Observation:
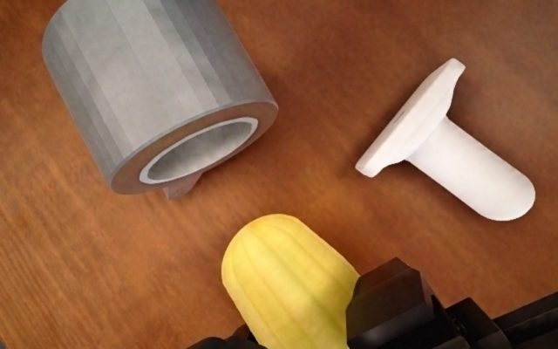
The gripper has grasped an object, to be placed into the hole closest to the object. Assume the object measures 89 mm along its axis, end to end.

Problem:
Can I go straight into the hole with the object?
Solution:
Not yet. Tilt the object's back end 10° left and 3° to the near side, pivoting on its leading end. Shift the object 1 mm to the far side. Then push it straight in.
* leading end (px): (244, 226)
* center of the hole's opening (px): (203, 152)
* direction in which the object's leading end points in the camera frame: [-0.62, -0.78, -0.02]
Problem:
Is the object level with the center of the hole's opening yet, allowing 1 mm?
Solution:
no
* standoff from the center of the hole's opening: 26 mm
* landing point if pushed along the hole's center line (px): (202, 151)
